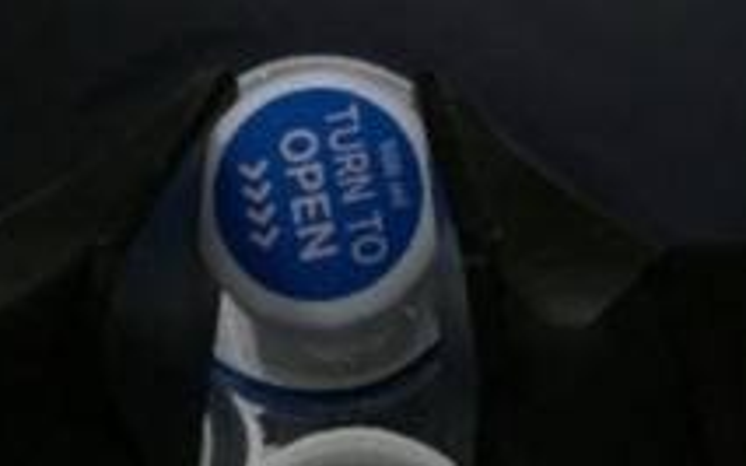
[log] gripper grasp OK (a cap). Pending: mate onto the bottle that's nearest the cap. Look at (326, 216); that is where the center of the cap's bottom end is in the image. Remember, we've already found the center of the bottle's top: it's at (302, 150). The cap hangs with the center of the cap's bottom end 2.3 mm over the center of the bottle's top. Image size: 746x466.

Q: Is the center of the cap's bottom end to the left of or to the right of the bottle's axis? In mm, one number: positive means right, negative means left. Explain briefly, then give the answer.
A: Lower end at (326, 216), bottle at (302, 150)
Gap along the axis ≈ 2.3 mm
Pushed straight on, it lands at (327, 219)
Its miss has a component of 25.3 px right
Scale that way ≈ 7.45 px/mm
Offset = 25.3 / 7.45 = 3.4 mm
So: 3.4
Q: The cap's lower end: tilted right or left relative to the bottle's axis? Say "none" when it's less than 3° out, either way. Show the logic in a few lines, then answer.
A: Lower end at (326, 216)
10 mm back along its center line: (321, 200)
If it were straight, that would be at (323, 202)
The difference has a component of 1.6 px left
At about 8.22 px/mm, that's 1.6 / 8.22 = 0.2 mm
Its back end leans asin(0.2 / 10) = 1° that way, so its lower end points right
So: none
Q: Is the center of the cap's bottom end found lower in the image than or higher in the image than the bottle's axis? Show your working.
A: Lower end at (326, 216), bottle at (302, 150)
Gap along the axis ≈ 2.3 mm
Pushed straight on, it lands at (327, 219)
Its miss has a component of 69.2 px toward the bottom of the picture
Scale that way ≈ 7.57 px/mm
Offset = 69.2 / 7.57 = 9.1 mm
So: Lower
